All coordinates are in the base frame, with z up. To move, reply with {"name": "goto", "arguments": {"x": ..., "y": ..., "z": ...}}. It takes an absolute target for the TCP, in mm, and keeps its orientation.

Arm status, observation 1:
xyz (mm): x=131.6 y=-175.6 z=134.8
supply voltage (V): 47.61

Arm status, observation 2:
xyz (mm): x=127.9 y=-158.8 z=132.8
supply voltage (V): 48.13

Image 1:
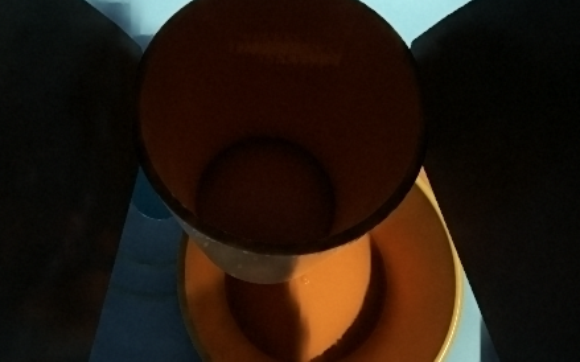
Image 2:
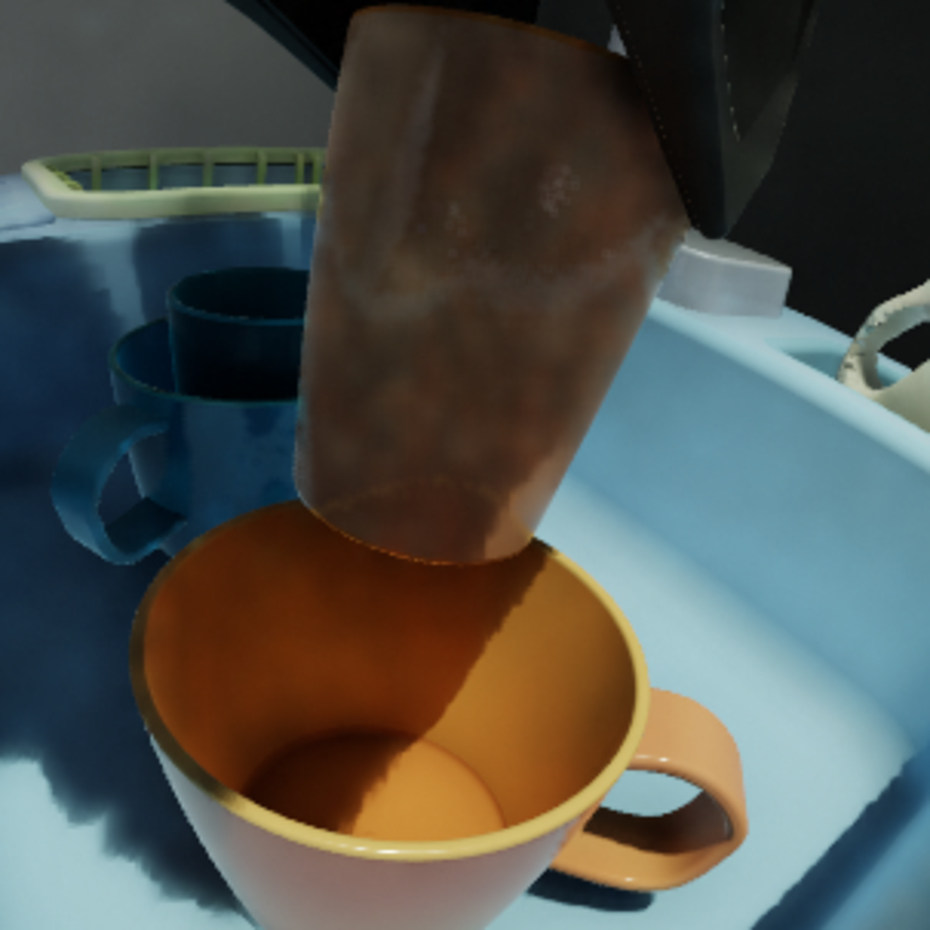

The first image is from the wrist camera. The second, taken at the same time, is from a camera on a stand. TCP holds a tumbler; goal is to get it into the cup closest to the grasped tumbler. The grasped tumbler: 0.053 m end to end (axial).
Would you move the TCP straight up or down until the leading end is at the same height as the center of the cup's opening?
{"name": "goto", "arguments": {"x": 127.9, "y": -158.8, "z": 125.8}}

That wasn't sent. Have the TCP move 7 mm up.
{"name": "goto", "arguments": {"x": 127.9, "y": -158.8, "z": 139.8}}

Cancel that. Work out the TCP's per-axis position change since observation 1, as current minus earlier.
x=-3.7 y=16.8 z=-2.0
